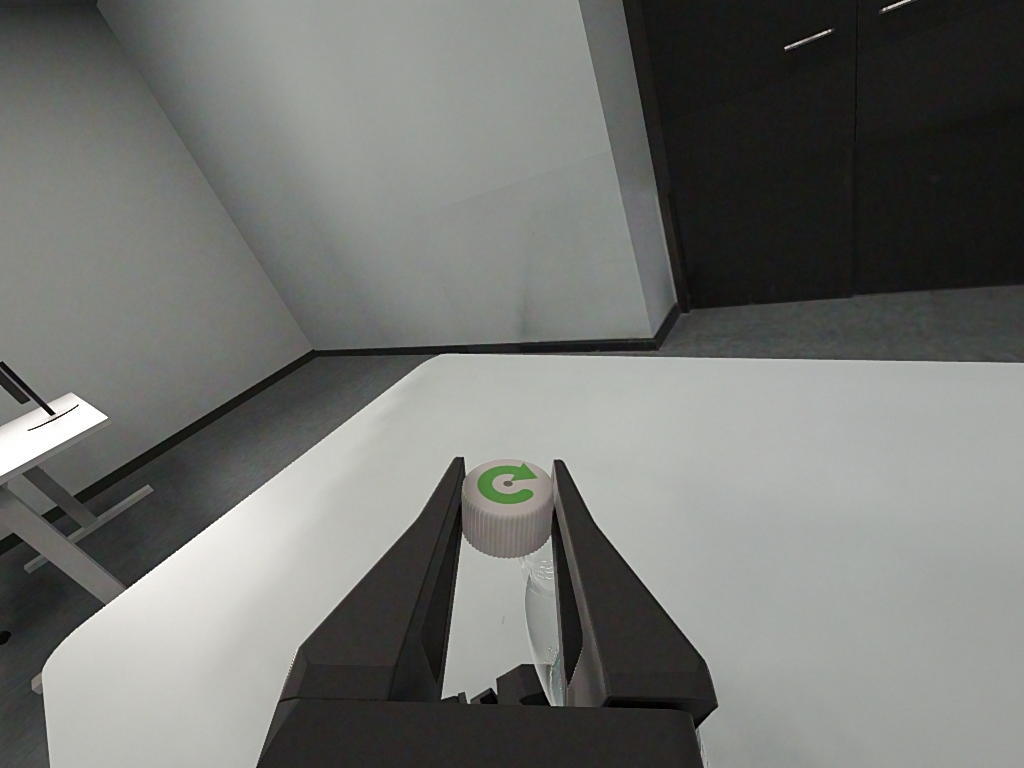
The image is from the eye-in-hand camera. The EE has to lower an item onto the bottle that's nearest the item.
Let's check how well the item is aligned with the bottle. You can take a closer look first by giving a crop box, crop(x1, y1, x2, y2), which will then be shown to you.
crop(400, 390, 650, 640)
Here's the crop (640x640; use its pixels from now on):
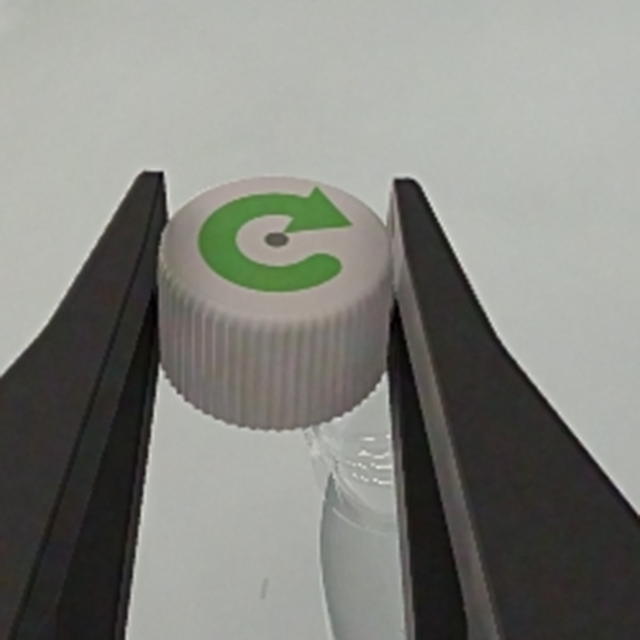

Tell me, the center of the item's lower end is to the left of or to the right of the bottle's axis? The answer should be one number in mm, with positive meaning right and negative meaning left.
-12.5

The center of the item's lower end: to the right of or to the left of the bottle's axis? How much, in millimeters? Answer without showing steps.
Left, 12.5 mm

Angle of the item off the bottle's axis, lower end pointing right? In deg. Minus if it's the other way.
-21.6

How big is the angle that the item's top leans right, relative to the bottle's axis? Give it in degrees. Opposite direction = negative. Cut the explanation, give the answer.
21.6

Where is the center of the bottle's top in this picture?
(381, 358)

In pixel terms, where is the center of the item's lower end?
(273, 340)

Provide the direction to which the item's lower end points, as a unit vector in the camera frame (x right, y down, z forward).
[-0.03, 0.91, 0.42]

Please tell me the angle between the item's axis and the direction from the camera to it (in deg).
47.3°

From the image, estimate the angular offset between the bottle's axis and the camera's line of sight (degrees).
44.3°

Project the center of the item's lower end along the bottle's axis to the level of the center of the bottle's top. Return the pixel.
(305, 404)

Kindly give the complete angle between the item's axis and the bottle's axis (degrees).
21.7°
